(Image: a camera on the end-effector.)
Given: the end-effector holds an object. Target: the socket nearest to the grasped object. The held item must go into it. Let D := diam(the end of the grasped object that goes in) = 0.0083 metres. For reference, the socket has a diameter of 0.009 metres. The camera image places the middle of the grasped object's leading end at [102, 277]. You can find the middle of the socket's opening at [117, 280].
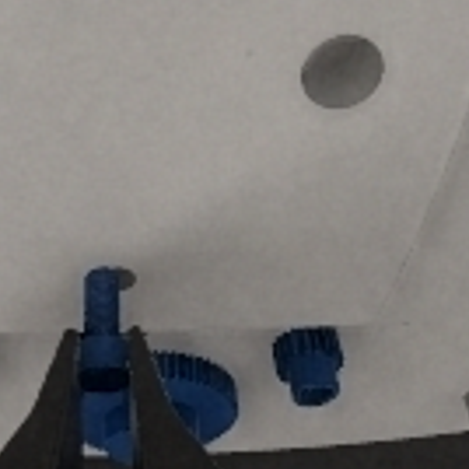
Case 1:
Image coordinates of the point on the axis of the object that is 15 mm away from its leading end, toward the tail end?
[102, 329]
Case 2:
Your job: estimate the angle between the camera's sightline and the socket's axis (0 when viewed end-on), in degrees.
50.1
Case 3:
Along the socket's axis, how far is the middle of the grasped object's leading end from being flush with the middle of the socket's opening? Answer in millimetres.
0.6 mm
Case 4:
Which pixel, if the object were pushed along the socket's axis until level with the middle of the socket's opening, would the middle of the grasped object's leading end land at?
[102, 275]
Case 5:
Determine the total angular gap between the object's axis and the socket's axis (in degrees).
2.0
